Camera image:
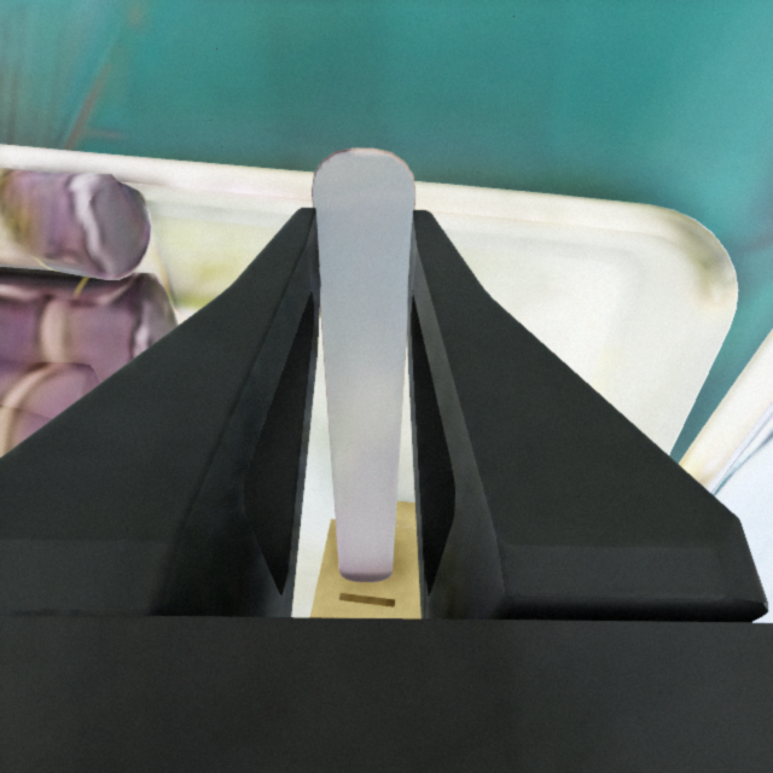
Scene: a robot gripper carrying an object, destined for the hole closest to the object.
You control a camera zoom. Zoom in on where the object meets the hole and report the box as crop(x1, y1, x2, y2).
crop(280, 460, 460, 640)
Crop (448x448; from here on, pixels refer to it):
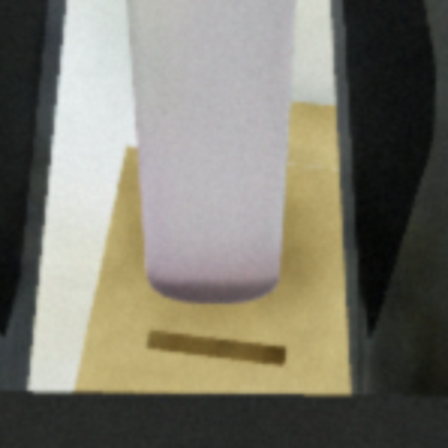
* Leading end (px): (213, 300)
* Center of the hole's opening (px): (216, 347)
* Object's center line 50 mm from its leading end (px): (212, 92)
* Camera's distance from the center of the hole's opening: 21.3 cm
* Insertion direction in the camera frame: [0.06, 0.59, 0.80]
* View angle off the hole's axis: 18 deg
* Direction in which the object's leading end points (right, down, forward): [-0.02, 0.69, 0.72]
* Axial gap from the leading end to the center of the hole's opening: 2 mm
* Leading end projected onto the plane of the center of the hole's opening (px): (214, 305)
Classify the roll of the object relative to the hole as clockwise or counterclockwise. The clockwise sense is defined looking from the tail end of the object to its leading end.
Counterclockwise
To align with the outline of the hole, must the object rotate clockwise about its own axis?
Yes
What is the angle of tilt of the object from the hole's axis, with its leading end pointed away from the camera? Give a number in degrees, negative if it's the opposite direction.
-6
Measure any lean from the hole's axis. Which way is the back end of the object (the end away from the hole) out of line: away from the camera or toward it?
Away from the camera
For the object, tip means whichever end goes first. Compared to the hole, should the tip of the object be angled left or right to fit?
Right.
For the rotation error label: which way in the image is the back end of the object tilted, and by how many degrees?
Right, 7°
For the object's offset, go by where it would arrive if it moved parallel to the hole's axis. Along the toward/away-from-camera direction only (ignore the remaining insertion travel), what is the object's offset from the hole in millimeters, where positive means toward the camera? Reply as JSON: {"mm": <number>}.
{"mm": -6}
